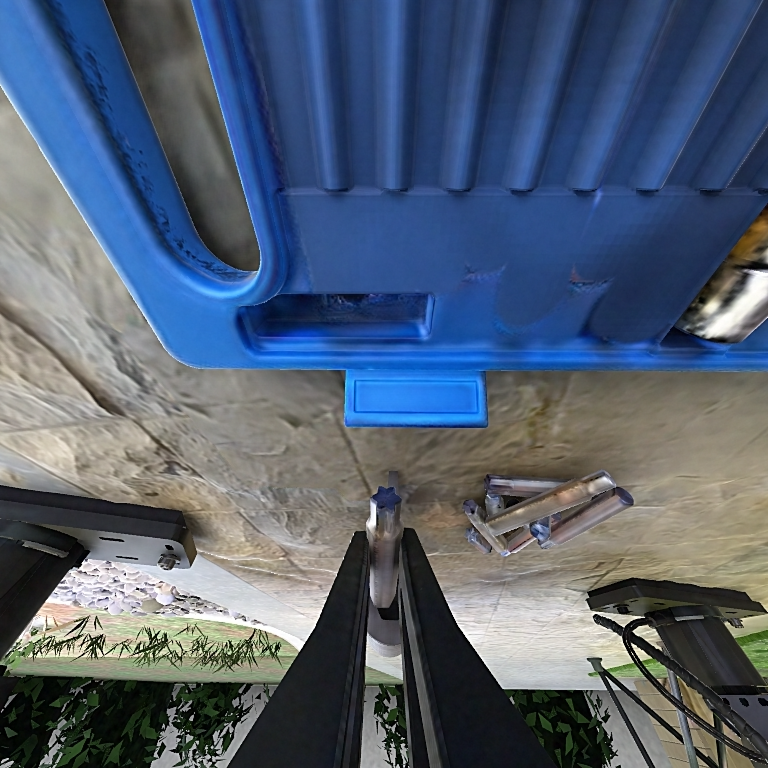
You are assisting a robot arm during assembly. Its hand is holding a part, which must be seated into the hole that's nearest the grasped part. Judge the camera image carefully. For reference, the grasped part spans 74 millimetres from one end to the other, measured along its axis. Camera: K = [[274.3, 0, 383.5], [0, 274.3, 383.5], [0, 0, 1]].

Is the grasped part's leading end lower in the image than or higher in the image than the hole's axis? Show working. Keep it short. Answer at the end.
Leading end at [382, 594], hole at [390, 601]
Gap along the axis ≈ 1.3 mm
Pushed straight in, it lands at [382, 594]
Its miss has a component of 6.1 px up in the image
Scale that way ≈ 2.95 px/mm
Offset = 6.1 / 2.95 = 2.1 mm
Answer: Higher
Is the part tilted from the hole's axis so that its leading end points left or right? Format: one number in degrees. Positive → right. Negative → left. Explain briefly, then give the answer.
Leading end at [382, 594]
50 mm back along its center line: [384, 540]
If it were straight, that would be at [381, 552]
The difference has a component of 2.9 px right
At about 3.26 px/mm, that's 2.9 / 3.26 = 0.9 mm
Its tail end leans asin(0.9 / 50) = 1° that way, so its leading end points left
Answer: -1
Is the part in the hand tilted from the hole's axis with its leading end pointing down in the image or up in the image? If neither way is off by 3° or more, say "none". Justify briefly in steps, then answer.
Leading end at [382, 594]
50 mm back along its center line: [384, 540]
If it were straight, that would be at [381, 552]
The difference has a component of 11.7 px up in the image
At about 3.59 px/mm, that's 11.7 / 3.59 = 3.3 mm
Its tail end leans asin(3.3 / 50) = 4° that way, so its leading end points down in the image
Answer: Down
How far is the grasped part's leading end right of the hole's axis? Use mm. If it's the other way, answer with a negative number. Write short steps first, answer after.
Leading end at [382, 594], hole at [390, 601]
Gap along the axis ≈ 1.3 mm
Pushed straight in, it lands at [382, 594]
Its miss has a component of 8.0 px left
Scale that way ≈ 2.37 px/mm
Offset = 8.0 / 2.37 = 3.4 mm
Answer: -3.4
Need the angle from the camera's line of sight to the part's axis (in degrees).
15°
